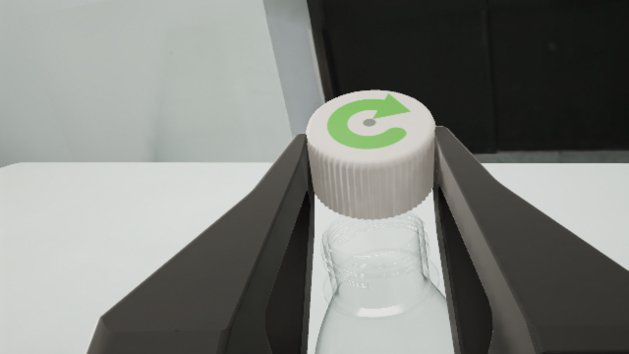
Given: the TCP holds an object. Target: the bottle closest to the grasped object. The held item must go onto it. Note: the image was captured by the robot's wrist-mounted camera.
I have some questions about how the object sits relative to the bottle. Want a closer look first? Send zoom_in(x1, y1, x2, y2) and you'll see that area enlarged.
zoom_in(230, 70, 490, 330)
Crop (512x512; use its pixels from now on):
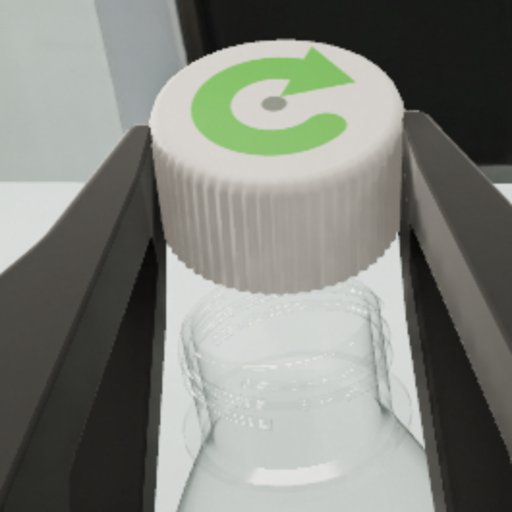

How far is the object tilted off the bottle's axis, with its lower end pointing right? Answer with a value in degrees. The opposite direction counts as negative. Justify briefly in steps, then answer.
Lower end at (279, 209)
10 mm back along its center line: (276, 149)
If it were straight, that would be at (268, 138)
The difference has a component of 6.2 px right
At about 7.97 px/mm, that's 6.2 / 7.97 = 0.8 mm
Its rear end leans asin(0.8 / 10) = 5° that way, so its lower end points left
So: -5

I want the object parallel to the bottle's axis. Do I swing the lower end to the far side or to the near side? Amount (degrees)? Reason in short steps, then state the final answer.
If it were straight, the object would be seen about 66° from end-on
It's seen about 49° from end-on
Its rear end leans 66 - 49 = 17° to the near side, so its lower end points to the far side
So: Near side, 17 degrees

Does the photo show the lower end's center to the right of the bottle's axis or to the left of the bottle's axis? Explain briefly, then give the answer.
Lower end at (279, 209), bottle at (278, 314)
Gap along the axis ≈ 15.6 mm
Pushed straight on, it lands at (296, 312)
Its miss has a component of 17.9 px right
Scale that way ≈ 7.35 px/mm
Offset = 17.9 / 7.35 = 2.4 mm
So: Right

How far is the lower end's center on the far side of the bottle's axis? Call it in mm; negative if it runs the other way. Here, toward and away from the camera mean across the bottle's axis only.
-0.4
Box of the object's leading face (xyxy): [160, 136, 402, 294]
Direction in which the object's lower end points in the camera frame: [0.11, 0.75, 0.65]
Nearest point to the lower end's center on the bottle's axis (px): (261, 211)
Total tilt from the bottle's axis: 18 degrees
